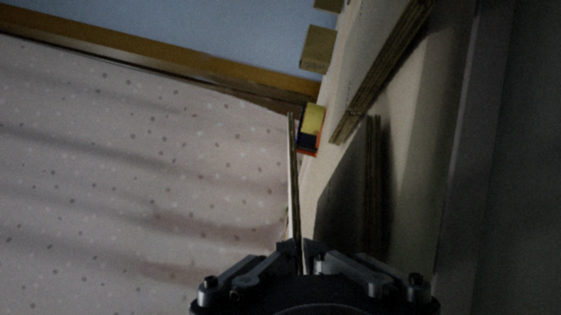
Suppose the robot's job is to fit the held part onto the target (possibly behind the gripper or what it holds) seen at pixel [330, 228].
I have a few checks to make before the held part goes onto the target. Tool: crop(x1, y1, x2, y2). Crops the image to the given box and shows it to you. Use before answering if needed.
crop(180, 5, 490, 315)
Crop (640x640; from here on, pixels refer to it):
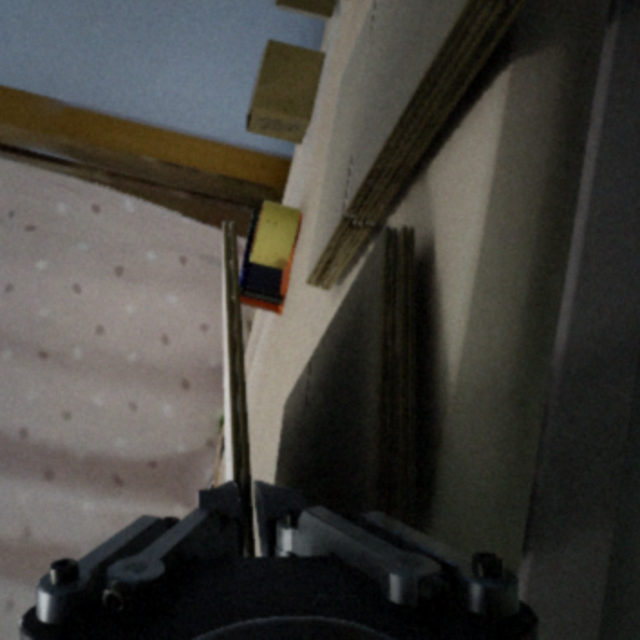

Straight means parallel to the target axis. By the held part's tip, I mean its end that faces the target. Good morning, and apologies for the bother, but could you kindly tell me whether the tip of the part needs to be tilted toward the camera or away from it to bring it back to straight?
Away

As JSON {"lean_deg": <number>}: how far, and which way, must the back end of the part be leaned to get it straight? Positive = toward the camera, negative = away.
{"lean_deg": 4}

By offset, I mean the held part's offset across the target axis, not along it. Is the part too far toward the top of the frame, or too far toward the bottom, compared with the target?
Too far toward the bottom

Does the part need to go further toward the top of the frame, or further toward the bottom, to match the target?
Further toward the top

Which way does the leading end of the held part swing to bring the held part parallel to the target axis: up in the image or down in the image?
Down

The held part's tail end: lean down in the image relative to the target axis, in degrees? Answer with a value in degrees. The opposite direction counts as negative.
+14

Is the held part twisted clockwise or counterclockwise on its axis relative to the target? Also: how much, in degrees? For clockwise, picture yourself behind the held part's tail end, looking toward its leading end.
3° counterclockwise

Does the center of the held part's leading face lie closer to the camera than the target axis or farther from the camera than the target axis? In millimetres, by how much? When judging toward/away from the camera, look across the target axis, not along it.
Hard to tell from this view: probably between 15.0 mm closer and 4.0 mm farther. I'd look again from closer, or from another side.

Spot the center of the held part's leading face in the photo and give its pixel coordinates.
(240, 478)

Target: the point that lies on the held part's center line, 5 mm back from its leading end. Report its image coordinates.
(231, 478)

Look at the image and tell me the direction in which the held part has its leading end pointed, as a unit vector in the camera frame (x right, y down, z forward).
[1.00, -0.02, -0.01]

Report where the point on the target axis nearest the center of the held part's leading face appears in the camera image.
(245, 445)

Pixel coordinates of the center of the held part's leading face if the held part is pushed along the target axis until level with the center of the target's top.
(307, 494)

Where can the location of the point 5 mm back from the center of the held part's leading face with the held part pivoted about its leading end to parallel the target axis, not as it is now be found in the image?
(231, 476)
